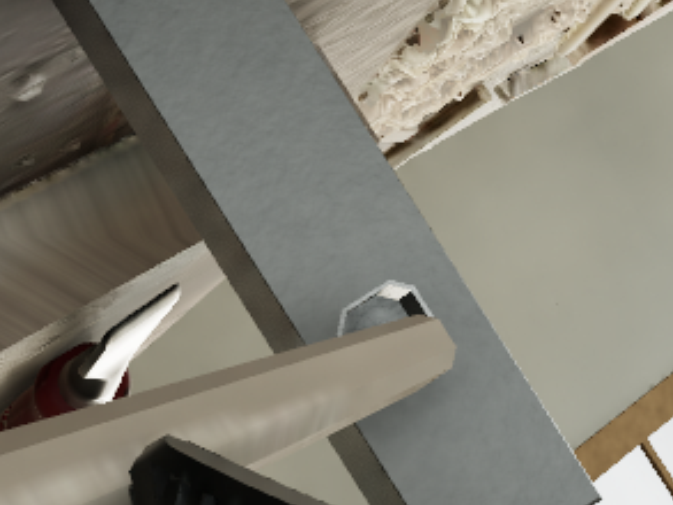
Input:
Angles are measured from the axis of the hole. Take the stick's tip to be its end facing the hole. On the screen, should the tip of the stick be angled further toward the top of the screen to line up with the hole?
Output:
No
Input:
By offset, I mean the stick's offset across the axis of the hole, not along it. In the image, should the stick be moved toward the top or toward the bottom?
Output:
Top
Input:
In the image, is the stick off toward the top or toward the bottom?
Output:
Bottom
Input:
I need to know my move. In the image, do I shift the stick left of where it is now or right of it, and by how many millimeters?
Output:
Left of it, 2 mm
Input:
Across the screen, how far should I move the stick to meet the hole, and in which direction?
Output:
2 mm to the left
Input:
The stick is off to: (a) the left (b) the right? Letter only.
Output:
b
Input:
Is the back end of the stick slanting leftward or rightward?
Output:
It slants leftward.
